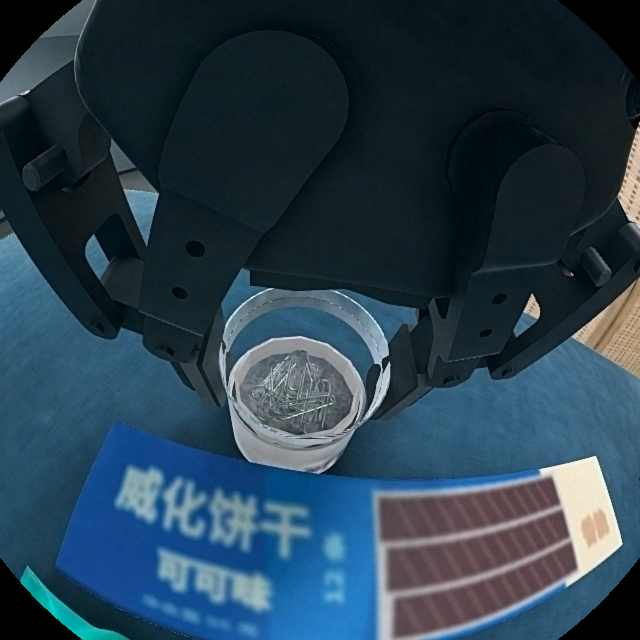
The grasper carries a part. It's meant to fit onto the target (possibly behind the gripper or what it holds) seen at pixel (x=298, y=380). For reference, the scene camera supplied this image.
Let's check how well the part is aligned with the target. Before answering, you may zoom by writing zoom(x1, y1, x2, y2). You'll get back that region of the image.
zoom(180, 210, 430, 460)
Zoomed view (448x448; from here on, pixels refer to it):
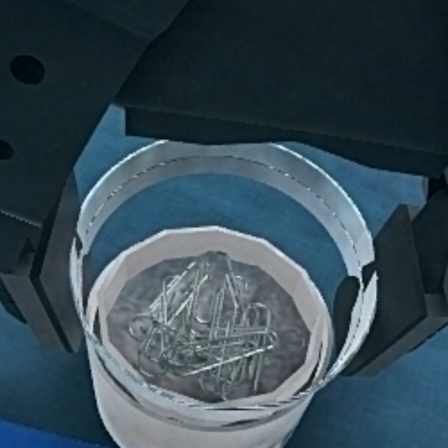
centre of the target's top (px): [212, 304]
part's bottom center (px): [220, 282]
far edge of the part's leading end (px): [240, 176]
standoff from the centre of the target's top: 7.7 mm
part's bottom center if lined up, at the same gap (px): [216, 282]
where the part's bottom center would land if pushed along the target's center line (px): [216, 305]

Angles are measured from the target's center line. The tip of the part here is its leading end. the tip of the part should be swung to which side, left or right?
right

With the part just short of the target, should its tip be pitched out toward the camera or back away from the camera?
Out toward the camera
